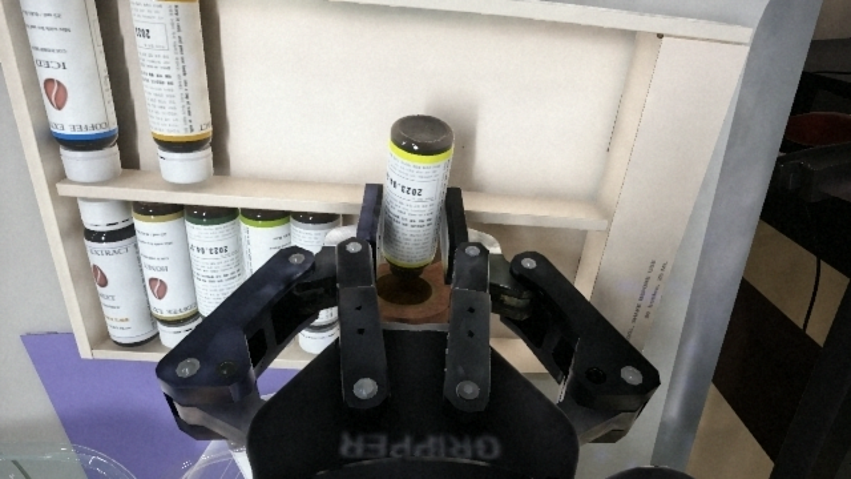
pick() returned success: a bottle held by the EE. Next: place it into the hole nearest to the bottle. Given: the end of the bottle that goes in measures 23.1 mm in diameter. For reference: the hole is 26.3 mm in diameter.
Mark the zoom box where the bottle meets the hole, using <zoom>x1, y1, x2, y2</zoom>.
<zoom>250, 110, 530, 390</zoom>
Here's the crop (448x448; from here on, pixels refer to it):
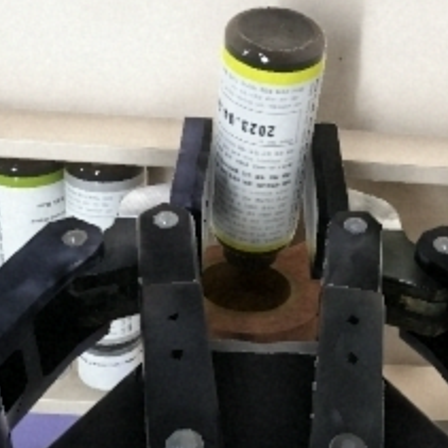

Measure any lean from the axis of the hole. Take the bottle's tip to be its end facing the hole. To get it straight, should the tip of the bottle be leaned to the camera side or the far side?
Lean it 15° to the camera side.

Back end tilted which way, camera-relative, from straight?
Toward the camera.

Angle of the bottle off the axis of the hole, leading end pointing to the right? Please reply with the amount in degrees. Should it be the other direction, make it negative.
0

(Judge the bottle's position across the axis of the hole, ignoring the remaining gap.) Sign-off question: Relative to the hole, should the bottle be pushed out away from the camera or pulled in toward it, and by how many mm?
In toward the camera, 5.3 mm

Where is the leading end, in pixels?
(250, 249)

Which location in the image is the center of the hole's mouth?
(244, 285)

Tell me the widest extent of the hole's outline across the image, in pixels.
94 px

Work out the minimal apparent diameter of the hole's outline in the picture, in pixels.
51 px

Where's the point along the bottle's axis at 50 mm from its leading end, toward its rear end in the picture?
(267, 102)

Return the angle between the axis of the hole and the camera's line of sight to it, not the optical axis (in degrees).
57°

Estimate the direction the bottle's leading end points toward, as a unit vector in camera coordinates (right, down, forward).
[-0.11, 0.74, 0.67]

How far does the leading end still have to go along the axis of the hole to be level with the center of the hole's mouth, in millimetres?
8.5 mm

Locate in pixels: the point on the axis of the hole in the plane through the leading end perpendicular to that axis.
(247, 259)

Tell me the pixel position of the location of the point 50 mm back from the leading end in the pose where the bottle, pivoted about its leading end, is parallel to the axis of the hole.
(271, 78)

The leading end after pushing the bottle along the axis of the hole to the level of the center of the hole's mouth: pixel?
(246, 275)
